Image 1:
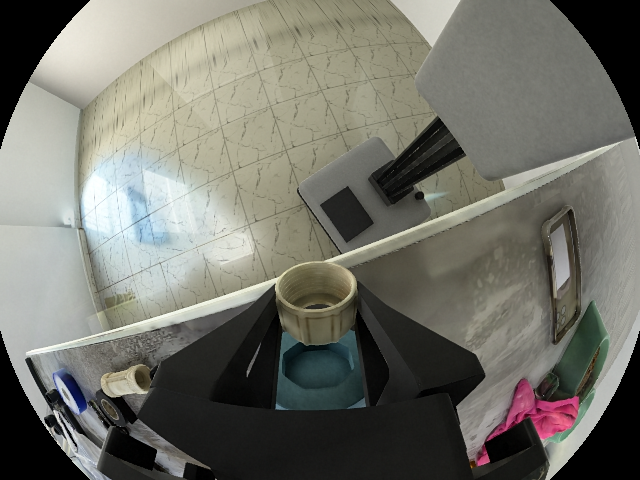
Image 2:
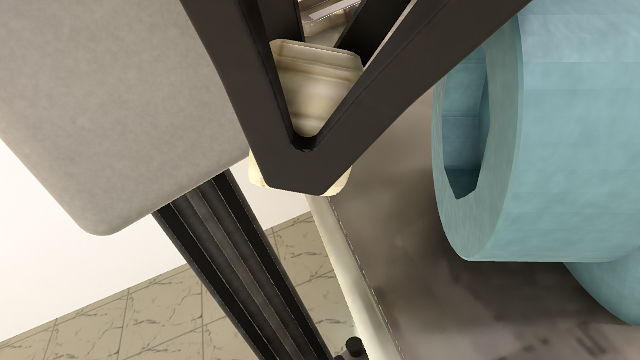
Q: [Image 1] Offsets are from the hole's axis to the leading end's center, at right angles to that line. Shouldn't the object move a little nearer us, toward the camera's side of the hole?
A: Yes
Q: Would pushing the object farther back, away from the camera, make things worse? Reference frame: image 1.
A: Yes
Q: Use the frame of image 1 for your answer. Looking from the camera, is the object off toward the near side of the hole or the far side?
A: Far side
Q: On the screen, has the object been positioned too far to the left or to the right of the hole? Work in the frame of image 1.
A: It has been positioned too far to the right.
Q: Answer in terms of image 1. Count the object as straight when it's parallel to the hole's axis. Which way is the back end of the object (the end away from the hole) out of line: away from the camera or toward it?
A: Toward it
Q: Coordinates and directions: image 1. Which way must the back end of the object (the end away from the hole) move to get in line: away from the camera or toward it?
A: Away from the camera
